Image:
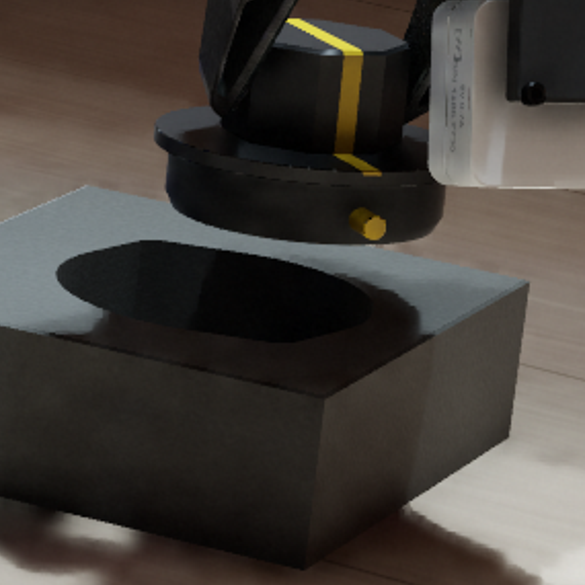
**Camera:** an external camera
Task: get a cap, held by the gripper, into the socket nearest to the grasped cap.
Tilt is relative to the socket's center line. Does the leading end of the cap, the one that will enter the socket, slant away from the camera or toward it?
toward
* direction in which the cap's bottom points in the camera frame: [-0.09, 0.96, 0.25]
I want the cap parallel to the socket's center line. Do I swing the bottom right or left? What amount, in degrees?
left, 1°
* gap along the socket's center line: 0.0218 m
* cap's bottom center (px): (302,215)
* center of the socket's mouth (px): (215,289)
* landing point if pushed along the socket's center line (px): (292,298)
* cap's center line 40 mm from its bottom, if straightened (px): (321,59)
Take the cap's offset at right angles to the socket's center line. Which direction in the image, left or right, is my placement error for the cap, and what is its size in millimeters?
Right, 19.6 mm
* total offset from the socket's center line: 0.0196 m
